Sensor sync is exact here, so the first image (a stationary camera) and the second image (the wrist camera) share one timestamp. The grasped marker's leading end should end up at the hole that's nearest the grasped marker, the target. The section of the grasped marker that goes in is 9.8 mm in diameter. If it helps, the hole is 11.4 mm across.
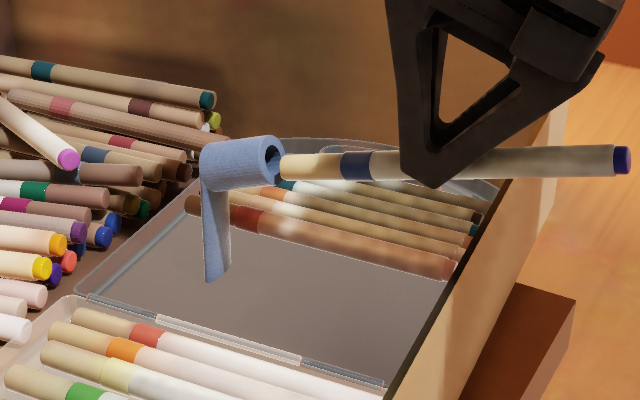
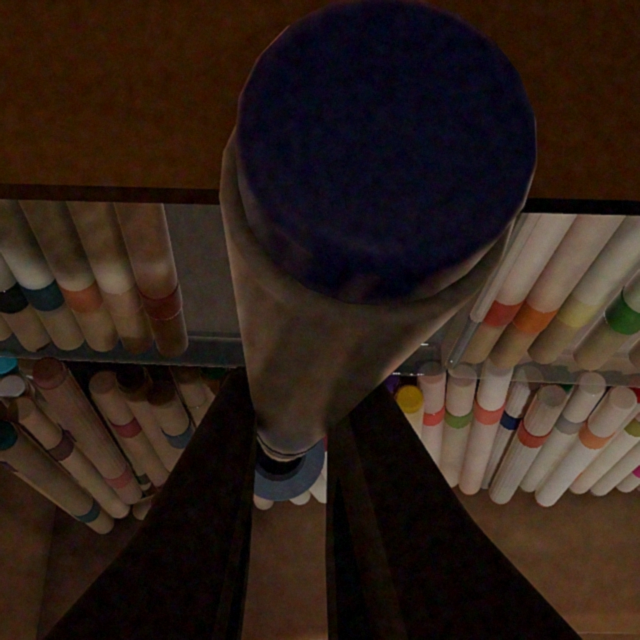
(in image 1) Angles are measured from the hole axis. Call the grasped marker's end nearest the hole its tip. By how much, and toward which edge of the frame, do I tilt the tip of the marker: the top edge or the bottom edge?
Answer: 5° toward the bottom edge

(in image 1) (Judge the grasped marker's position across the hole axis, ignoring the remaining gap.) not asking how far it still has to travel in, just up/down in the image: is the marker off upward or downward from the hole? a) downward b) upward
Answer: a
